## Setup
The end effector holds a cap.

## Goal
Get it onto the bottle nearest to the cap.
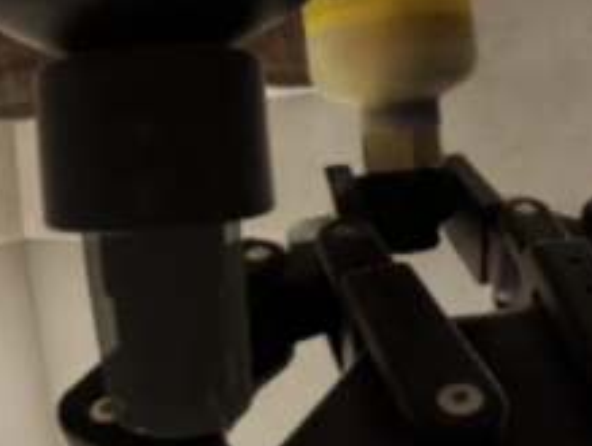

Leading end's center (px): (399, 172)
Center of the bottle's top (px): (404, 167)
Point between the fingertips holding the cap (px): (391, 191)
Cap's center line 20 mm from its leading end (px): (405, 245)
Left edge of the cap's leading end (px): (348, 176)
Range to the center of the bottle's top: 16.4 cm
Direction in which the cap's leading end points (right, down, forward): [-0.09, -0.99, 0.11]

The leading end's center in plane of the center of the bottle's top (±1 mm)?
Yes
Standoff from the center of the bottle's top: 1 mm
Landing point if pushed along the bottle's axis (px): (398, 169)

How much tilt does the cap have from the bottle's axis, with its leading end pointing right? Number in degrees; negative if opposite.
0

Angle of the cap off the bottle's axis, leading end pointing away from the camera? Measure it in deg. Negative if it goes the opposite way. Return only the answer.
1
